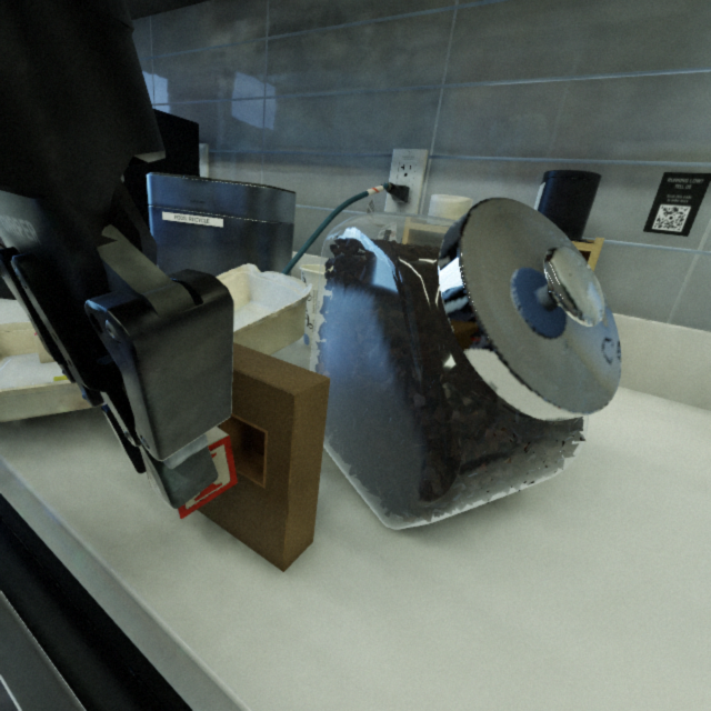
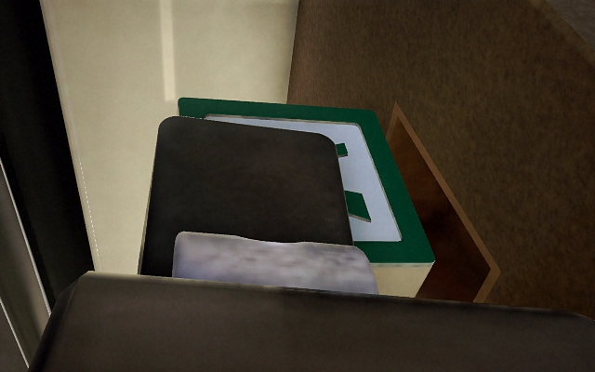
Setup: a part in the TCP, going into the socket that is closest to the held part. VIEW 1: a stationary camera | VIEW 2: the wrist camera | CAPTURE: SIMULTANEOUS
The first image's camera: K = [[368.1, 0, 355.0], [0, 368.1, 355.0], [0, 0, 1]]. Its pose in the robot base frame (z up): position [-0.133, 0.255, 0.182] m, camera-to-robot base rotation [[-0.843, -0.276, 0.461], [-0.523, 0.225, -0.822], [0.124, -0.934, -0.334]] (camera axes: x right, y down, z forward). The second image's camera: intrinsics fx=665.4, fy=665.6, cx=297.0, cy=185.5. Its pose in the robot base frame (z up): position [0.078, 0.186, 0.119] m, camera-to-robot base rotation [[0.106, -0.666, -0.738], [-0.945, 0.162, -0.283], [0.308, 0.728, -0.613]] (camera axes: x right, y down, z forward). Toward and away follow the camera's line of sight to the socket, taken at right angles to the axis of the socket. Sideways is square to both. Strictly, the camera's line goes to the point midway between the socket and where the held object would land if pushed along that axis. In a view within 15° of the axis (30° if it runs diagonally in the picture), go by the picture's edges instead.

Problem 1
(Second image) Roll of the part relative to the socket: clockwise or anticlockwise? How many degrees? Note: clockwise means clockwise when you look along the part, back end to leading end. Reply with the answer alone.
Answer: anticlockwise, 2 deg
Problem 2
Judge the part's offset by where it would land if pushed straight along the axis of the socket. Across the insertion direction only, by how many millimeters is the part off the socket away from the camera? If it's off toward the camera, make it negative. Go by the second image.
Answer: -7 mm
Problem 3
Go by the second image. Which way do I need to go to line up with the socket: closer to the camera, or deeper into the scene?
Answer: Deeper into the scene.
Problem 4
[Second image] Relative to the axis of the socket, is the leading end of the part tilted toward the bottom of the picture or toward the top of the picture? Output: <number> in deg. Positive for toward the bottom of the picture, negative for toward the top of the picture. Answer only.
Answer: 11
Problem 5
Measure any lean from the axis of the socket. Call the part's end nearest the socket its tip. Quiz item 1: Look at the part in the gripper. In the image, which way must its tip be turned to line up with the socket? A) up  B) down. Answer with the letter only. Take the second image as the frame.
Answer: A
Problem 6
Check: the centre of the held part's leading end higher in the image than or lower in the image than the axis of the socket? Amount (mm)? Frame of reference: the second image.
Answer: higher, 2 mm
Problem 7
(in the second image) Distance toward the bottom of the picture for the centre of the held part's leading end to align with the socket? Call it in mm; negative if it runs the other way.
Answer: 2
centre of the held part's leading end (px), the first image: (217, 446)
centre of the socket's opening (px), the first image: (242, 447)
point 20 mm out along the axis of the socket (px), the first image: (209, 465)
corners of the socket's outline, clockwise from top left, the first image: (221, 411), (265, 432), (263, 484), (222, 460)
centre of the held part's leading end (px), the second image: (370, 248)
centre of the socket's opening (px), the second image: (414, 248)
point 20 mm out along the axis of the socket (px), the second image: (300, 272)
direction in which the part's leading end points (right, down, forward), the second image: [0.96, 0.03, 0.28]
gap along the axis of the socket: 10 mm
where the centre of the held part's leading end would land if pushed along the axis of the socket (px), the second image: (431, 235)
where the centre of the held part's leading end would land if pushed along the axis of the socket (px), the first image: (233, 438)
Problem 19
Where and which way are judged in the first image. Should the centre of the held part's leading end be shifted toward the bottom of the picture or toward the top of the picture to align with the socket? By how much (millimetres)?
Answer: down, 6 mm
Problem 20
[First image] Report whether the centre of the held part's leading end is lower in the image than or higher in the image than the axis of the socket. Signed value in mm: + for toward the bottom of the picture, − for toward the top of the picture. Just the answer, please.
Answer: -6
